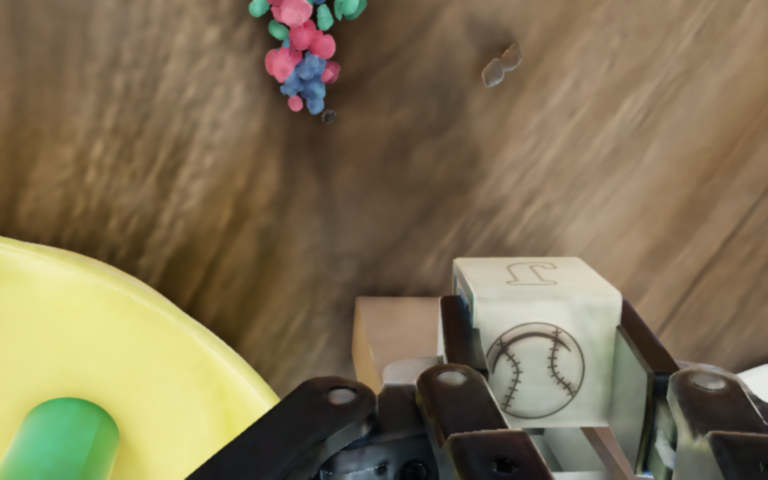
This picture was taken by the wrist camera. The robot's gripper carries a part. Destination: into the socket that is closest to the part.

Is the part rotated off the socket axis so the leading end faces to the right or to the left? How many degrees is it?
Right, 6°
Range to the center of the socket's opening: 17.3 cm
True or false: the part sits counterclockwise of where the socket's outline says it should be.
False.
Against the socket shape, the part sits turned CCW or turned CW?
CW
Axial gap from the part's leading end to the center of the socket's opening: 5.1 mm
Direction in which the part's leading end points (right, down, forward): [-0.01, 0.97, 0.23]
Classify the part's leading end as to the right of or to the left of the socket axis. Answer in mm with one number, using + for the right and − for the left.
2.2
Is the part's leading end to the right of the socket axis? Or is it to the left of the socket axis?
Right
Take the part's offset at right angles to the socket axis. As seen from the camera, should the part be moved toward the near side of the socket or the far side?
near
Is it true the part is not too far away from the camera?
No
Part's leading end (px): (524, 399)
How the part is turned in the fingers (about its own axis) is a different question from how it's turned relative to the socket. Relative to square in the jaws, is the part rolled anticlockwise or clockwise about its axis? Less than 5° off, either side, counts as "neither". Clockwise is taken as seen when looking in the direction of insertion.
neither
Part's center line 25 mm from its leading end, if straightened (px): (541, 300)
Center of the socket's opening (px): (509, 425)
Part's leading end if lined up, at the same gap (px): (512, 406)
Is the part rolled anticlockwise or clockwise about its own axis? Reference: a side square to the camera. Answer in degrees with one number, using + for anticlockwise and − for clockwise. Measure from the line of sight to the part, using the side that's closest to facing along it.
14
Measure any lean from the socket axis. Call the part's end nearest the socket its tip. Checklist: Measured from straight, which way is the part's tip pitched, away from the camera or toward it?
The tip is pitched 6° toward the camera.
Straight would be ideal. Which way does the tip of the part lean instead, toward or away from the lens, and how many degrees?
Toward the lens, 6°
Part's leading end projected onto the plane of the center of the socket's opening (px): (521, 417)
